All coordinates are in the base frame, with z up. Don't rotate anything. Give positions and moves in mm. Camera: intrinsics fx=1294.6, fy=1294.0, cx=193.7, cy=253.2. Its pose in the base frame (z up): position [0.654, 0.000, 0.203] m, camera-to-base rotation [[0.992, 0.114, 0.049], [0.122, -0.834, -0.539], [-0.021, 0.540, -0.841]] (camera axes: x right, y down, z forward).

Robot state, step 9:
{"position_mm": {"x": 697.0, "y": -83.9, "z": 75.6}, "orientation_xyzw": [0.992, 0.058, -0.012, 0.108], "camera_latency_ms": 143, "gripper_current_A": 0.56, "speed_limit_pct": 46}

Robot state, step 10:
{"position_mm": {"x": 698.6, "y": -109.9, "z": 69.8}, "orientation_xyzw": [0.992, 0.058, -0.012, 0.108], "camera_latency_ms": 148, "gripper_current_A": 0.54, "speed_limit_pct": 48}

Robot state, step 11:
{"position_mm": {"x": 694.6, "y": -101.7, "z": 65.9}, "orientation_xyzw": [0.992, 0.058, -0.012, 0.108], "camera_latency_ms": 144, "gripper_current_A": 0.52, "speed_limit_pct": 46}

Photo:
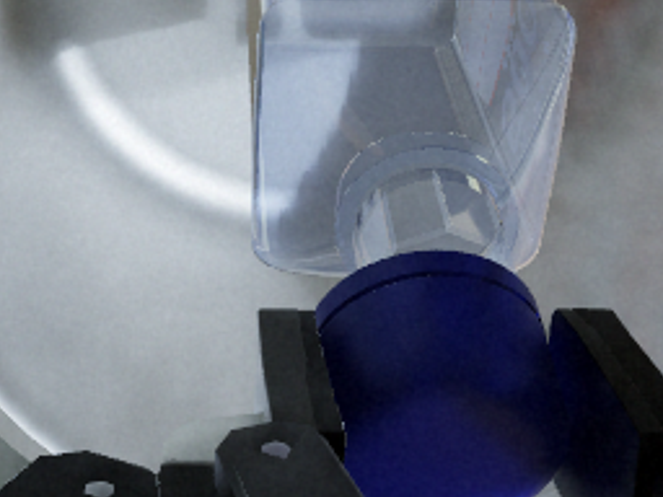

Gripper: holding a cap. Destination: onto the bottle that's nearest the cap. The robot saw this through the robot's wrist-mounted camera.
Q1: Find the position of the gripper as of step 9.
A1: {"x": 697.0, "y": -83.9, "z": 75.6}

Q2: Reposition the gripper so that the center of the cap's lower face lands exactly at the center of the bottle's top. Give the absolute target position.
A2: {"x": 705.2, "y": -115.3, "z": 33.8}

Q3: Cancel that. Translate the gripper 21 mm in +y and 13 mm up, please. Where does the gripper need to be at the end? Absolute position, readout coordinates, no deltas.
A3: {"x": 694.6, "y": -80.7, "z": 78.9}
